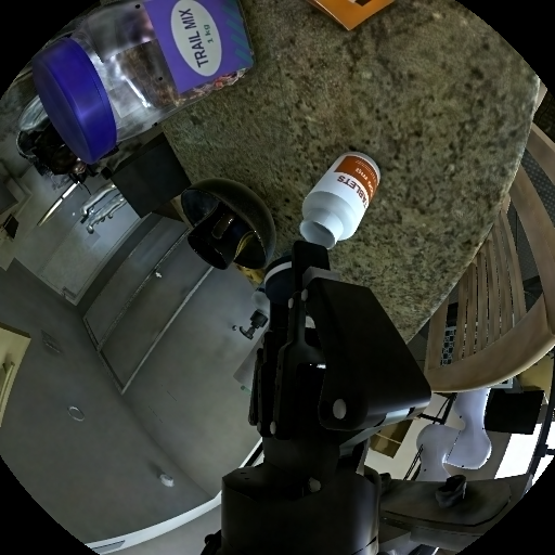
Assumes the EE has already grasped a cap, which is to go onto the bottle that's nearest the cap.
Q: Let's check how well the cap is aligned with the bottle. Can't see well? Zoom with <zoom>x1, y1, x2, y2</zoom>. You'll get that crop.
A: <zoom>250, 210, 390, 350</zoom>
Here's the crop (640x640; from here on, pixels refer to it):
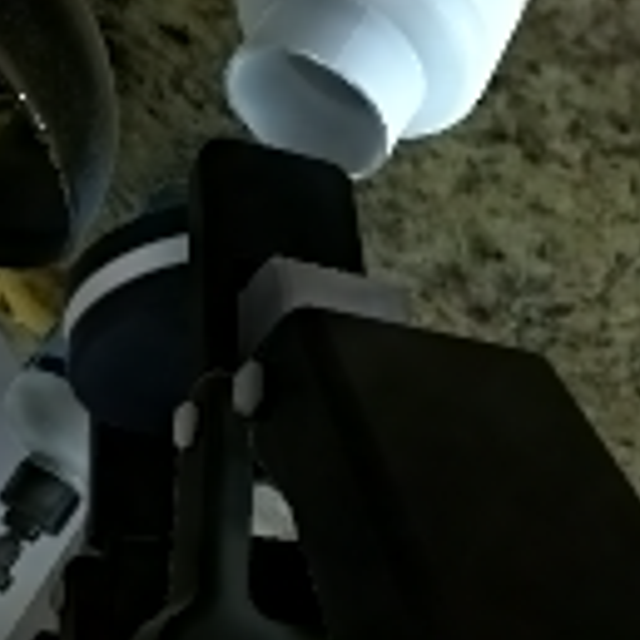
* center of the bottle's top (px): (304,115)
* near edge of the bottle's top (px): (335,66)
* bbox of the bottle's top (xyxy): [225, 44, 387, 180]
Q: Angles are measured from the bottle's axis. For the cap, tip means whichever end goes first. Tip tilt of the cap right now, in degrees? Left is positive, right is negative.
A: +34.1°
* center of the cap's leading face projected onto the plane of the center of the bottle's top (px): (320,96)
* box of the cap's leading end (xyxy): [60, 198, 328, 360]
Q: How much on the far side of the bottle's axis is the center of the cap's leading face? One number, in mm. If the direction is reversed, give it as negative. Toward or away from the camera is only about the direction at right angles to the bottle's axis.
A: -7.1
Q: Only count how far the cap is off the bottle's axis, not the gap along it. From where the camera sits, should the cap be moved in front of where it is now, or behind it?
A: behind
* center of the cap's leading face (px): (195,288)
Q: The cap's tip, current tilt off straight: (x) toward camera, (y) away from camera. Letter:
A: y
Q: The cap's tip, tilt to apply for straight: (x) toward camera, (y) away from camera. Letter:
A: x
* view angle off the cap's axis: 54.9°
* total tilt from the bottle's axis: 38.6°
